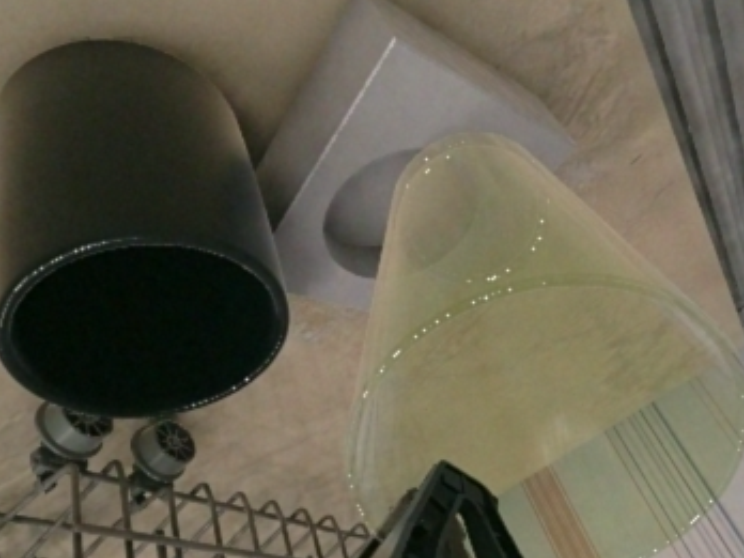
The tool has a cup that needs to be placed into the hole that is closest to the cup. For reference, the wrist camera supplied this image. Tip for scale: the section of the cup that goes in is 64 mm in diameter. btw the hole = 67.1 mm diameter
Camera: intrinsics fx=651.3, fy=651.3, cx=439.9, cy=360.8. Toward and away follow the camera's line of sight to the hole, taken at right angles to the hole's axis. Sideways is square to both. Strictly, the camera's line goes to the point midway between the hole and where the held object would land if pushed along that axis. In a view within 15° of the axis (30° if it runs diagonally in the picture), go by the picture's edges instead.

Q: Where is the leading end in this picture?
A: (471, 213)
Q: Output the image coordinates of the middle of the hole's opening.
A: (403, 219)
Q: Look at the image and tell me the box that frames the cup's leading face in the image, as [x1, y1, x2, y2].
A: [391, 130, 550, 285]
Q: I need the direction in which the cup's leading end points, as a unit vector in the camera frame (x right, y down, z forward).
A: [-0.07, -0.54, 0.84]
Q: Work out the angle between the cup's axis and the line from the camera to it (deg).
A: 21
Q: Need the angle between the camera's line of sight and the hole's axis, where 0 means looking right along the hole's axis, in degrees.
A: 45
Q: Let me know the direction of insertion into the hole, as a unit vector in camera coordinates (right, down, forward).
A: [-0.35, -0.76, 0.54]
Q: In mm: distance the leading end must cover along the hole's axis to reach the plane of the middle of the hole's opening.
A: 22 mm
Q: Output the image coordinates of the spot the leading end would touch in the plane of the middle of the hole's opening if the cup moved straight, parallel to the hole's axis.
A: (450, 177)
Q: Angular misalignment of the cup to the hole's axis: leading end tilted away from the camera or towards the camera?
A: Away
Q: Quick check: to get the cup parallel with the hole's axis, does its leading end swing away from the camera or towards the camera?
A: Towards
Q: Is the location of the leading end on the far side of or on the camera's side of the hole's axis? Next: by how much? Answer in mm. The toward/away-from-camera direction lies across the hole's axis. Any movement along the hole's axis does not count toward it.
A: 7 mm to the camera's side
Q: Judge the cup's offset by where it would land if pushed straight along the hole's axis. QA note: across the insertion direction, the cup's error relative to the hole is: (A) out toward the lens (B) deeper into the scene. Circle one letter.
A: A
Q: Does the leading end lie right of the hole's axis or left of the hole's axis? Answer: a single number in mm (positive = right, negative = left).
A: +25
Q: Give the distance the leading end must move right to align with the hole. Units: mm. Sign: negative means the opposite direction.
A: -25
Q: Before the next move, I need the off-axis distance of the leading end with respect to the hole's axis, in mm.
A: 26
